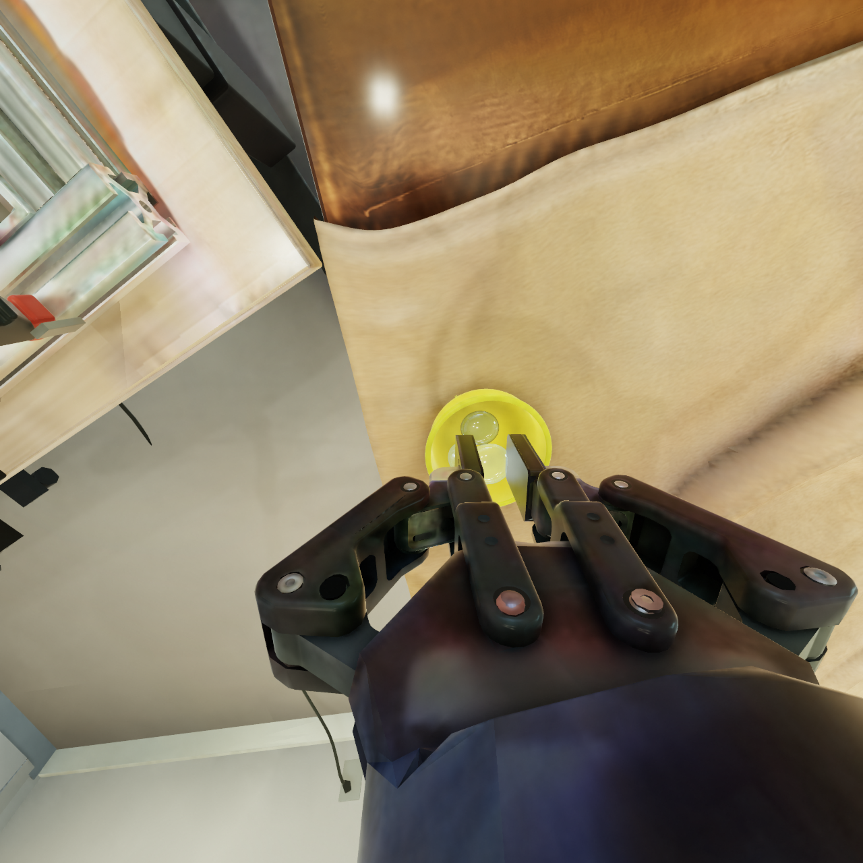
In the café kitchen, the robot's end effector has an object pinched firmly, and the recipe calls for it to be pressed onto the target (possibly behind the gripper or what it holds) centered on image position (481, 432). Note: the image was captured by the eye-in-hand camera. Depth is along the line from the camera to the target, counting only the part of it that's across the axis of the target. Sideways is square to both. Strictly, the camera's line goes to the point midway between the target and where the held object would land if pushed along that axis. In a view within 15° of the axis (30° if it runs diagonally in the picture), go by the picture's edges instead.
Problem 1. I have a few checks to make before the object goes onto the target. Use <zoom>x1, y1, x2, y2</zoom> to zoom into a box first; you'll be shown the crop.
<zoom>450, 400, 550, 500</zoom>
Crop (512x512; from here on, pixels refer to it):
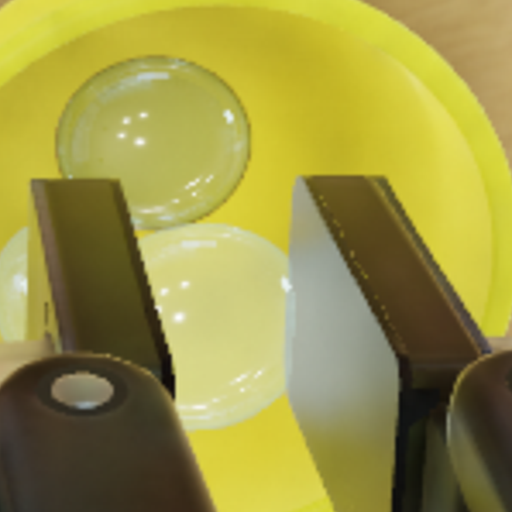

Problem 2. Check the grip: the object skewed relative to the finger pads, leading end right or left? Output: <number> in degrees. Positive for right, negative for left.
-1

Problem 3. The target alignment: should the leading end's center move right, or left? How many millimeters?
right, 2 mm

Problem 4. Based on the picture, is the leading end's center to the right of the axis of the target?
no

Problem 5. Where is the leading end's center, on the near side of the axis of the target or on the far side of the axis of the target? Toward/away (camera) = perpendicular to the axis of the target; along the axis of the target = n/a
far side
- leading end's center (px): [192, 314]
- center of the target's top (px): [161, 168]
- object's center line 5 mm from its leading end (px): [202, 341]
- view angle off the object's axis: 30 degrees
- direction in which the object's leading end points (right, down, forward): [-0.03, -0.40, 0.92]
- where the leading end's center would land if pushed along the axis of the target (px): [152, 197]
